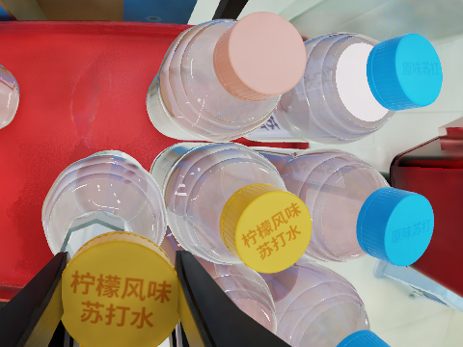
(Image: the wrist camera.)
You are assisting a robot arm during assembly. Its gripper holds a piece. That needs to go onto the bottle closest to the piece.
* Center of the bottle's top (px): [97, 256]
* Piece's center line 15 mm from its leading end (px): [119, 298]
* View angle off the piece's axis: 13.1°
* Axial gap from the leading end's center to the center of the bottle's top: 19.9 mm
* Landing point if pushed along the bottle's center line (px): [120, 262]

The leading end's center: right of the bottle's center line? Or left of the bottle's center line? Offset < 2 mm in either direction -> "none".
Right

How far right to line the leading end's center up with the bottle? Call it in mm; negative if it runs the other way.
-8.0

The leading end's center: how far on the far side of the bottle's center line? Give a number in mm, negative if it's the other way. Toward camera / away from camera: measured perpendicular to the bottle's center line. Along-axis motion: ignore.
1.4

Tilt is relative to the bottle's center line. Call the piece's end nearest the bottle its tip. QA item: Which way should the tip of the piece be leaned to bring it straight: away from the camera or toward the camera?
The tip should be leaned 9.3° toward the camera.

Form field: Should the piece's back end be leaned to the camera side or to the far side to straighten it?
The back end should be leaned 9.3° to the far side.

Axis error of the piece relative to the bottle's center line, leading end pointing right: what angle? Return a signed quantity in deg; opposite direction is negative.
2.0

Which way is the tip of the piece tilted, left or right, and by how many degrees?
Right, 2.0 degrees
